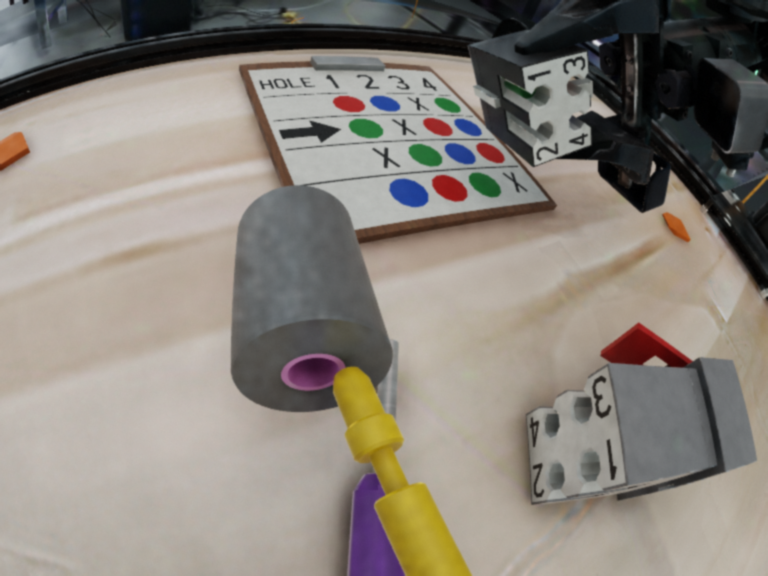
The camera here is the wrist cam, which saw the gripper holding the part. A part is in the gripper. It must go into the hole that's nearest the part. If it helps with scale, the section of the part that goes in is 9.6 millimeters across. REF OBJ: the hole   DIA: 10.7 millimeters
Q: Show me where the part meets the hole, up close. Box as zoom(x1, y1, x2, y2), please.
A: zoom(210, 270, 450, 510)
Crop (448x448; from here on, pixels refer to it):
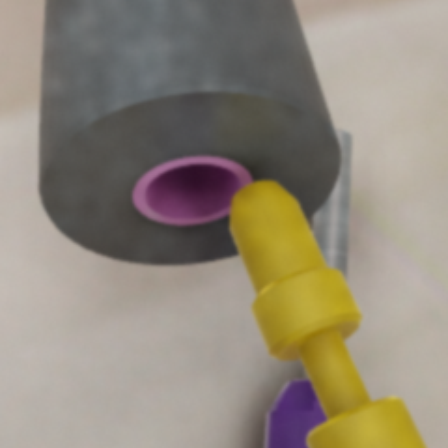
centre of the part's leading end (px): [254, 193]
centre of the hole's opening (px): [193, 192]
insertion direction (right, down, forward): [-0.24, -0.69, 0.69]
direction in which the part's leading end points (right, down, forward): [-0.39, -0.70, 0.60]
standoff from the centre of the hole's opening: 0.3 cm
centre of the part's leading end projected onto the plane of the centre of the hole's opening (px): [250, 172]
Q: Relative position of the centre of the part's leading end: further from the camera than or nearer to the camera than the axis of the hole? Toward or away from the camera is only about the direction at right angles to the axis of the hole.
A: nearer
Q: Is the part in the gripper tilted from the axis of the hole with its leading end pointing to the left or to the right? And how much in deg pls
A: left, 9.1°
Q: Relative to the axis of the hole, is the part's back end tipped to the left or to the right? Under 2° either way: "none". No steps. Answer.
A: right
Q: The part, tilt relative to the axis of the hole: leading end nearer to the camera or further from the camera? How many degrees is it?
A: nearer, 4.2°
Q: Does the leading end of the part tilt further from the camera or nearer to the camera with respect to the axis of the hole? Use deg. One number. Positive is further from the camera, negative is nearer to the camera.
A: -4.2
